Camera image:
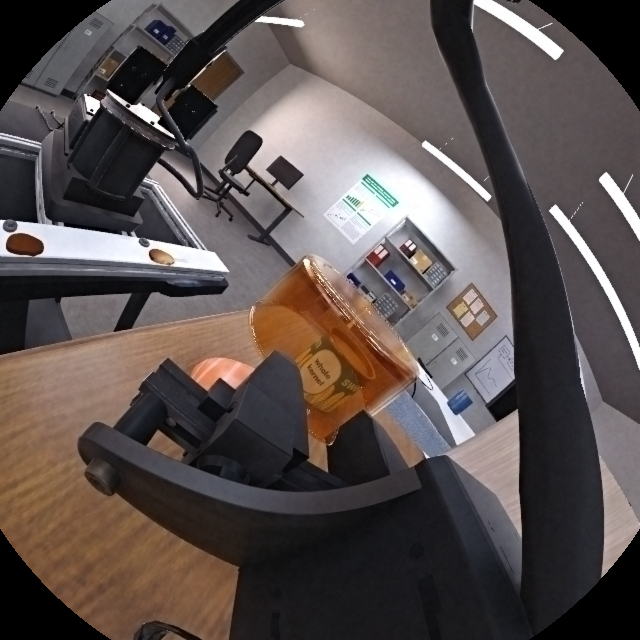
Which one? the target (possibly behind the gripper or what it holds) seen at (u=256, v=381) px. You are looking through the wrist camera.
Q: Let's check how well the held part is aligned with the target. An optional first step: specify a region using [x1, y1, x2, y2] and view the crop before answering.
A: [200, 300, 390, 490]
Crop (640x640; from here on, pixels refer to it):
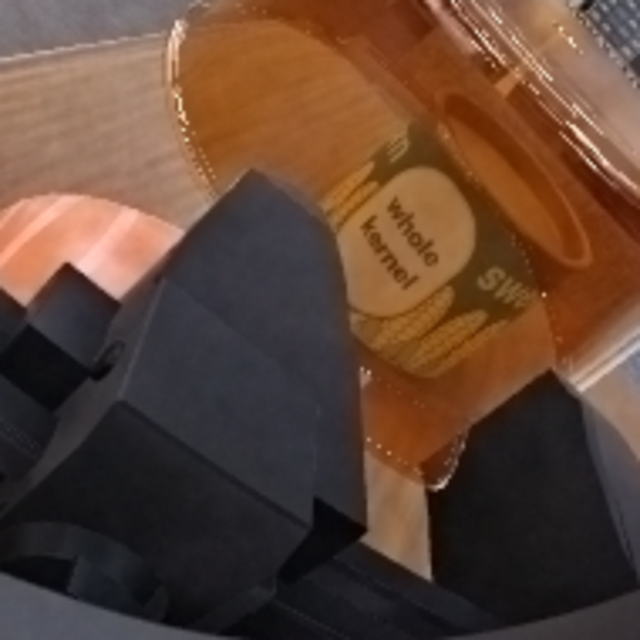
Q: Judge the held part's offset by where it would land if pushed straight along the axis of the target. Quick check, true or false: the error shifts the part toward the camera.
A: False
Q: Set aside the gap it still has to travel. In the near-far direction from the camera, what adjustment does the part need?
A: Move it nearer the camera.
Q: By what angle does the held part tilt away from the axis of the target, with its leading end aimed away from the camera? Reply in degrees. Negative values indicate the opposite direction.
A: 2
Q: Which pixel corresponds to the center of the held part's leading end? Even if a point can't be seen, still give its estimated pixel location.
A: (383, 201)
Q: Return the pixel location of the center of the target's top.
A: (188, 275)
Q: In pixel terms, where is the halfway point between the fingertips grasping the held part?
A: (382, 354)
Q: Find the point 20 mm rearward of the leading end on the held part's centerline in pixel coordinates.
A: (477, 119)
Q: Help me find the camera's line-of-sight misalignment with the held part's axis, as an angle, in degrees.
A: 67 degrees
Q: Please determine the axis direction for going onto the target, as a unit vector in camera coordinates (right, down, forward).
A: [-0.71, 0.66, 0.25]
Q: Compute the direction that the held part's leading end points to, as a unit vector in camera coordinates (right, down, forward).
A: [-0.70, 0.66, 0.28]
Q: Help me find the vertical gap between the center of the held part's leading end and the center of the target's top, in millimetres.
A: 34.8 mm
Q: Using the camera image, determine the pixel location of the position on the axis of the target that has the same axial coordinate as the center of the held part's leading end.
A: (327, 146)
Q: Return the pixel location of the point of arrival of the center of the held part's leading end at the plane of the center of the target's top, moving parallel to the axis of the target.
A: (240, 324)
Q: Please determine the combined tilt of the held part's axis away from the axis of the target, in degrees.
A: 2 degrees
